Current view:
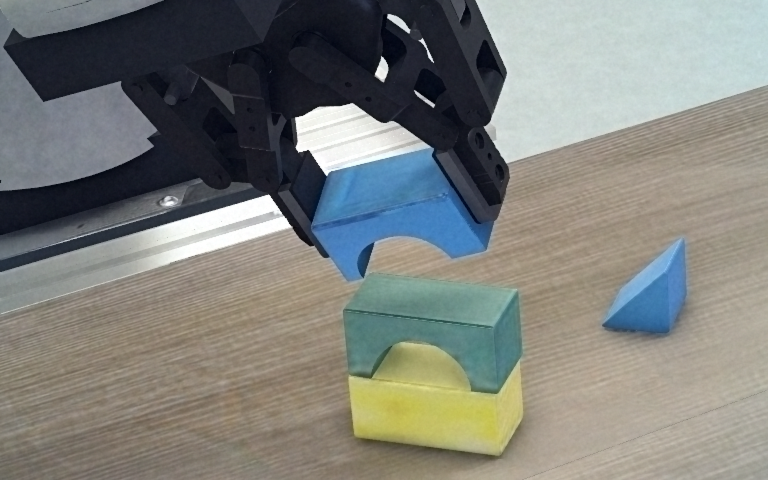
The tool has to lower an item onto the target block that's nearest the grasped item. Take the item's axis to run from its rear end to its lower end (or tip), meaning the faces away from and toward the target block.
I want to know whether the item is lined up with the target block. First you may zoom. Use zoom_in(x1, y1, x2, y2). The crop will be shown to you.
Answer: zoom_in(240, 110, 550, 420)
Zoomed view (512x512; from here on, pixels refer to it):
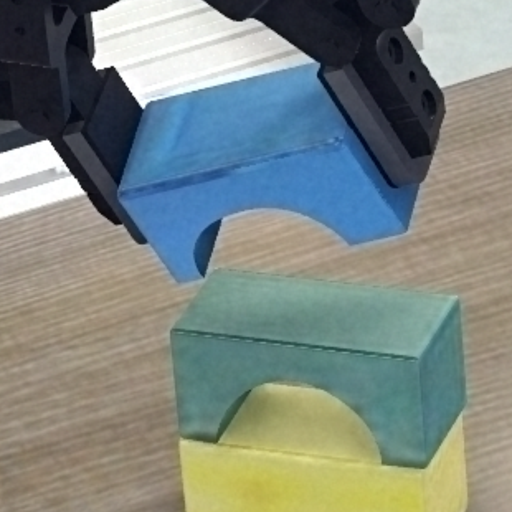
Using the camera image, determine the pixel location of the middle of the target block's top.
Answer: x=314, y=311
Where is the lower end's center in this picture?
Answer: x=305, y=210
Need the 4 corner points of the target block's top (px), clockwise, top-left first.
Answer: x=212, y=264, x=460, y=293, x=420, y=360, x=167, y=330
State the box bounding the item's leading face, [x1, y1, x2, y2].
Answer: [177, 136, 434, 285]
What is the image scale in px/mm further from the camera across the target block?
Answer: 2.2
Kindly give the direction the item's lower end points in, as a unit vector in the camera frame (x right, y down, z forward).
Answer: [0.49, 0.66, 0.57]
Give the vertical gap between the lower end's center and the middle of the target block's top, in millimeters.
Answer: 27 mm
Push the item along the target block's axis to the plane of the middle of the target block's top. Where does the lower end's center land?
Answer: x=313, y=312
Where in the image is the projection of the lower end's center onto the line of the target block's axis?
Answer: x=306, y=210
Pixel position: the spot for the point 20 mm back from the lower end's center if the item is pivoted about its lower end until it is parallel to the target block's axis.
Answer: x=299, y=133
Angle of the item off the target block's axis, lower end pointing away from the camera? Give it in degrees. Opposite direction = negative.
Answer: 10
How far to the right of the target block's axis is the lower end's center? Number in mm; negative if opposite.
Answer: 0
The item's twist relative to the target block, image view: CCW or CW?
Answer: CCW
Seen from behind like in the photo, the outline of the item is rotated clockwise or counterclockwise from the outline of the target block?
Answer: counterclockwise
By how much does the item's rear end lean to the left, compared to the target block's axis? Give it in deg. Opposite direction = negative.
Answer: 25
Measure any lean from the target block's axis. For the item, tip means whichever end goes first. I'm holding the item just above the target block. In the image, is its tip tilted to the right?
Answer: Yes
